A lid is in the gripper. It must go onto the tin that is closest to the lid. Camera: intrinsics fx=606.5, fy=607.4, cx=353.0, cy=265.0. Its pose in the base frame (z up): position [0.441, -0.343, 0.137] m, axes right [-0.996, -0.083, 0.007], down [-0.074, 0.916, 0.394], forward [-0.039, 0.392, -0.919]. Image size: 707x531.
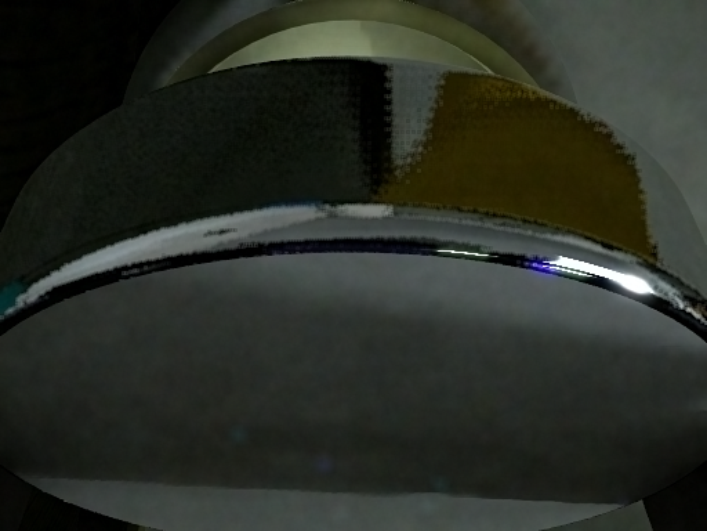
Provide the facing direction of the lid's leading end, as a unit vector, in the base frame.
[0.03, -0.49, -0.87]
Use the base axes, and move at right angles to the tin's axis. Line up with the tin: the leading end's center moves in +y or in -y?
-y
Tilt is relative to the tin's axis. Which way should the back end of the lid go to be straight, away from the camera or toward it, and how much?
Toward the camera, 30 degrees.
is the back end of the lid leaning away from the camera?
yes
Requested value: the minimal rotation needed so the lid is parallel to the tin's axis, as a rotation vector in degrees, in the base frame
[29, 2, 0]
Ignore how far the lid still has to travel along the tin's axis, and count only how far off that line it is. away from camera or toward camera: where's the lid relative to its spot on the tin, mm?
away from camera, 1 mm
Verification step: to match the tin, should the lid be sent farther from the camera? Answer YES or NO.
NO
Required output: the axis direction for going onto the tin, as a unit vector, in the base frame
[0.00, 0.00, -1.00]
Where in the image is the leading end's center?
(351, 332)
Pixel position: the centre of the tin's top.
(351, 249)
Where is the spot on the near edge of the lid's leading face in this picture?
(346, 52)
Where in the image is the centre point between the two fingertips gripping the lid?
(350, 306)
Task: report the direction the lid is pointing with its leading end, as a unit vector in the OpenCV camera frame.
[0.00, -0.80, 0.61]
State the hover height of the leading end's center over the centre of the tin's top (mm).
20 mm
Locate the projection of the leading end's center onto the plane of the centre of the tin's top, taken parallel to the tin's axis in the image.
(350, 256)
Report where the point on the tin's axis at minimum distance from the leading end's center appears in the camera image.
(351, 324)
